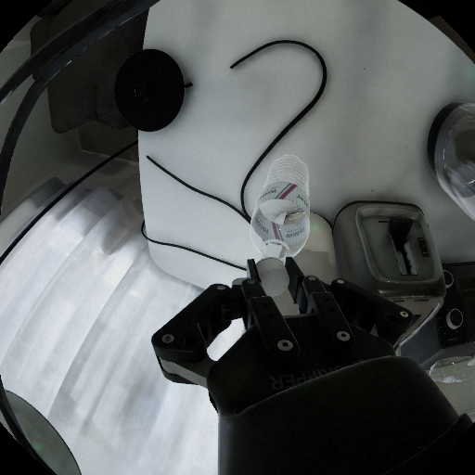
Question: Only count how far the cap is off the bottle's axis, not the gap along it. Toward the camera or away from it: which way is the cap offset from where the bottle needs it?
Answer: Toward
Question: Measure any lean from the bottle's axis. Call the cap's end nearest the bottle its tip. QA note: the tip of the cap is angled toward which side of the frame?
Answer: Left
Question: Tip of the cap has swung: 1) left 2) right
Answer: 1
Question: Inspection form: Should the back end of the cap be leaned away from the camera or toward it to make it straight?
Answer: The back end should be leaned 21.7° away from the camera.
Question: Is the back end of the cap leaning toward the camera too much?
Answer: Yes
